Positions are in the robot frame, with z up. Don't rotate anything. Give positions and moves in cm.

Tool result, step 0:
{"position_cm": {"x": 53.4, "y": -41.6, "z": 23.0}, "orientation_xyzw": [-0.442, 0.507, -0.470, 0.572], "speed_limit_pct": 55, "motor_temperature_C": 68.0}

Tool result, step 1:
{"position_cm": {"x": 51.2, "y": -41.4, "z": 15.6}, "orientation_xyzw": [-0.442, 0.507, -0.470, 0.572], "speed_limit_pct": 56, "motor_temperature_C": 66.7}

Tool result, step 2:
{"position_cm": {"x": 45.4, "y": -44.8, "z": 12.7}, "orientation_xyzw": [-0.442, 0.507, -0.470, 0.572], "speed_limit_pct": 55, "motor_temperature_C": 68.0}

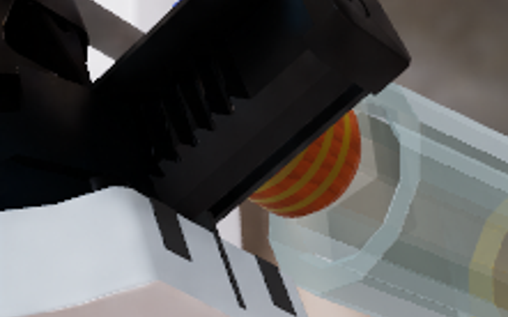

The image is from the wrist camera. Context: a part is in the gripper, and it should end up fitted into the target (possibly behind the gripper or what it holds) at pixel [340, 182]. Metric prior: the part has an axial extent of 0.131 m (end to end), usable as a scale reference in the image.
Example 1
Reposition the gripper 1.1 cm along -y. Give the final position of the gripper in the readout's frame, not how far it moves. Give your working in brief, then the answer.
Now at {"x": 45.4, "y": -44.8, "z": 12.7}
Move by {"x": 0.0, "y": -1.1, "z": 0.0}
x: 45.4 + 0.0 = 45.4
y: -44.8 - 1.1 = -45.9
z: 12.7 + 0.0 = 12.7
=> {"x": 45.4, "y": -45.9, "z": 12.7}
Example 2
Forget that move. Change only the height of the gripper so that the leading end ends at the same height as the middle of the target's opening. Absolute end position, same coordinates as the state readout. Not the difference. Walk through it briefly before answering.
Now at {"x": 45.4, "y": -44.8, "z": 12.7}
Move by {"x": 0.0, "y": 0.0, "z": -1.4}
x: 45.4 + 0.0 = 45.4
y: -44.8 + 0.0 = -44.8
z: 12.7 - 1.4 = 11.3
=> {"x": 45.4, "y": -44.8, "z": 11.3}
